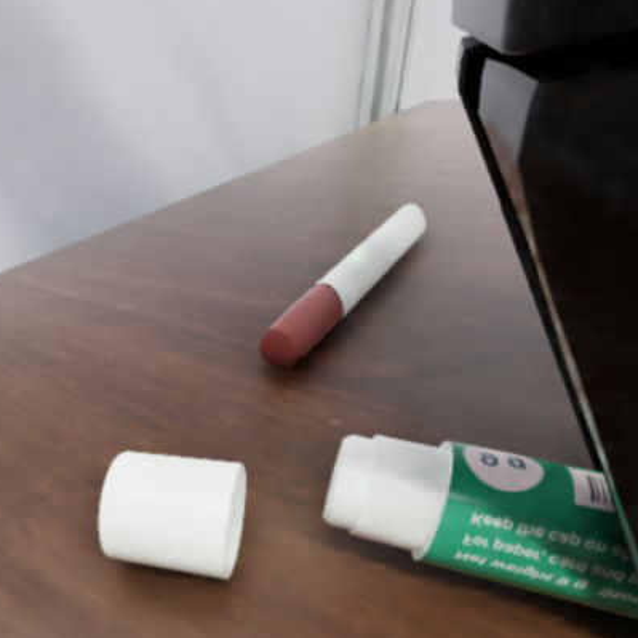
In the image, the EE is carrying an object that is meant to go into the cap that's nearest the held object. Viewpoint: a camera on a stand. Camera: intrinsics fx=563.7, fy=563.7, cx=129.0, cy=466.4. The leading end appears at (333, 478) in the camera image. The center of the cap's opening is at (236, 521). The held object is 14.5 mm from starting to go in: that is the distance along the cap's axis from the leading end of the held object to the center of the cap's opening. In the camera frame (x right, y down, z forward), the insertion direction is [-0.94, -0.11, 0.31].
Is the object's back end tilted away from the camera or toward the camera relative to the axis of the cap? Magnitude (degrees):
Away, 2 degrees

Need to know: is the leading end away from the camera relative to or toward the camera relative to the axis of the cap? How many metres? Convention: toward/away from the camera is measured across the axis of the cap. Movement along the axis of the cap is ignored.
Away, 0.0015 m

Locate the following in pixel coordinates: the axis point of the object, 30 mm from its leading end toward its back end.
(543, 527)

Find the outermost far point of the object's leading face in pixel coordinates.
(330, 479)

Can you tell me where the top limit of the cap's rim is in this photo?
(242, 471)

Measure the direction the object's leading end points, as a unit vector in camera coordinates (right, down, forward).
[-0.93, -0.24, 0.29]

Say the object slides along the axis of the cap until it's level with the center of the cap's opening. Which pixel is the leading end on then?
(244, 468)

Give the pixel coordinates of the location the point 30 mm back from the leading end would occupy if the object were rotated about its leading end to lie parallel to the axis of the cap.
(550, 502)
